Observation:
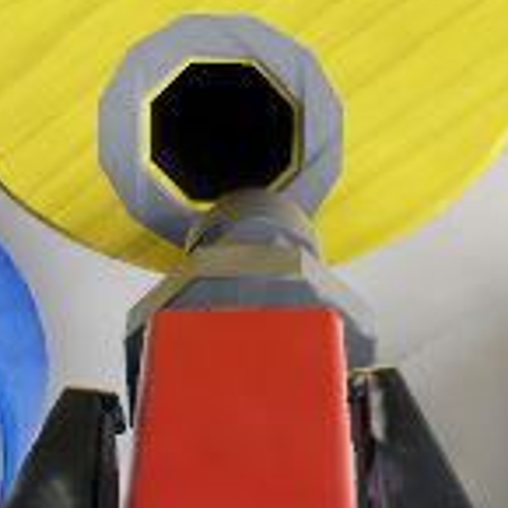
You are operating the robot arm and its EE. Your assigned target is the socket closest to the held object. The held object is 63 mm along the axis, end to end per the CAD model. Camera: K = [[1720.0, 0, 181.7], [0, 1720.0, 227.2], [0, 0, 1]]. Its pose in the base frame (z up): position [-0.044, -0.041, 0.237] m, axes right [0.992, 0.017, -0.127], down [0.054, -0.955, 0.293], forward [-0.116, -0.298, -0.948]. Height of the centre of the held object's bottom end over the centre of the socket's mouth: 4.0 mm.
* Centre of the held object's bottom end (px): (254, 234)
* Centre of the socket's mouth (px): (220, 136)
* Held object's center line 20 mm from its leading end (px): (251, 357)
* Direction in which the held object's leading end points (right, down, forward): [0.05, -0.48, 0.88]
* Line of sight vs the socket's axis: 15°
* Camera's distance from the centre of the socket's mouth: 15.4 cm
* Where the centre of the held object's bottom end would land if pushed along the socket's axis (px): (258, 221)
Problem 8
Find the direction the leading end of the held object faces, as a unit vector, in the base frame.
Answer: [-0.08, 0.19, -0.98]
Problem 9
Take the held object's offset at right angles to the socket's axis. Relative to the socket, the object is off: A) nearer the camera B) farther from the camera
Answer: B
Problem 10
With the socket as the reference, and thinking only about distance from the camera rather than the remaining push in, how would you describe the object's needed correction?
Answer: Closer to the camera
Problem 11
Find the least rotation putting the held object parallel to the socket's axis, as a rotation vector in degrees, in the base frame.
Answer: [-11, -5, 0]
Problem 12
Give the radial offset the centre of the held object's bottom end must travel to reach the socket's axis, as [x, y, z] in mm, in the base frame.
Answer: [-3.6, 7.7, 0.0]
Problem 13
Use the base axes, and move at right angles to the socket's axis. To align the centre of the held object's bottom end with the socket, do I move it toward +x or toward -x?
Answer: -x
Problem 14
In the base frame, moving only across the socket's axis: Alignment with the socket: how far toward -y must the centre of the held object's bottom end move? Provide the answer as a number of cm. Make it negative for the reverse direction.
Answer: -0.77
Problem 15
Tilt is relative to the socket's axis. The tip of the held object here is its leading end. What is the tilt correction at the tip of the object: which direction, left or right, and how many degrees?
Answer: Right, 8°
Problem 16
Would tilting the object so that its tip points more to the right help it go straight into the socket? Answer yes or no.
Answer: yes
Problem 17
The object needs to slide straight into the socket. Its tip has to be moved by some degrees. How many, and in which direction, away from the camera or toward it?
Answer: 9 degrees, away from the camera.
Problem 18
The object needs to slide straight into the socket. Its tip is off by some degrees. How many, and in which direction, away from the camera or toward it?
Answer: 9 degrees, toward the camera.
